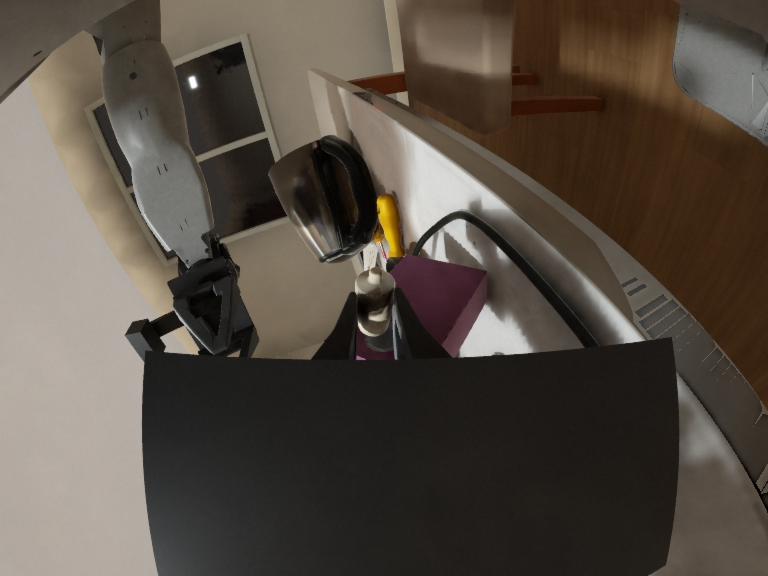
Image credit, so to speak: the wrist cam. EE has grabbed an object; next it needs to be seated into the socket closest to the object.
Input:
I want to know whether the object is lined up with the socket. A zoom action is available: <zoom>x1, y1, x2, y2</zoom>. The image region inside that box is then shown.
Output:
<zoom>290, 270, 420, 400</zoom>
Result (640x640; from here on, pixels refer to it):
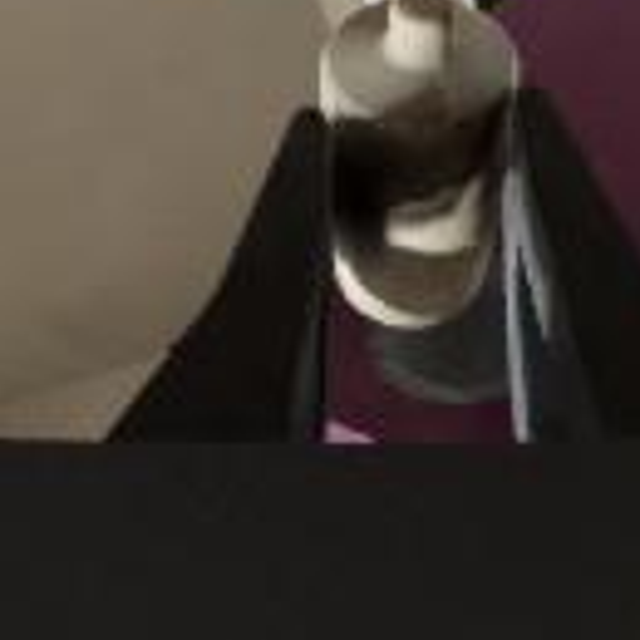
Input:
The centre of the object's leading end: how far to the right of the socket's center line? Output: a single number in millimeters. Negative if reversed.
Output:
-5
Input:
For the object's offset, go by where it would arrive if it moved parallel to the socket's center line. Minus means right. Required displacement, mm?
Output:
-5 mm
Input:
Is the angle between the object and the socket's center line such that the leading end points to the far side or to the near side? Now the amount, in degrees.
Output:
far side, 10°
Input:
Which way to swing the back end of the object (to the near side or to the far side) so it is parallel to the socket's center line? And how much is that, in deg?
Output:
far side, 10°
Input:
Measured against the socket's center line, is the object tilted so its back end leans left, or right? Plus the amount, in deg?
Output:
right, 11°
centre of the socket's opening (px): x=472, y=322
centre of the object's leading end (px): x=409, y=272
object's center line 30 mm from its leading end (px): x=420, y=73
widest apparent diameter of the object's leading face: 148 px
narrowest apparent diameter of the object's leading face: 115 px
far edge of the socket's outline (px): x=456, y=265
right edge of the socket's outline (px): x=556, y=301
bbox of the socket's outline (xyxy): [386, 261, 558, 387]
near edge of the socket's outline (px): x=488, y=384
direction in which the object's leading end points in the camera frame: [-0.06, 0.70, 0.71]
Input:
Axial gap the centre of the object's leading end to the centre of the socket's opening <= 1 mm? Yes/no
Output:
no
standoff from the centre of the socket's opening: 9 mm
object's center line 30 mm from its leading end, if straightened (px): x=351, y=48
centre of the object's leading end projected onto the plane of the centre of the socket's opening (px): x=424, y=329
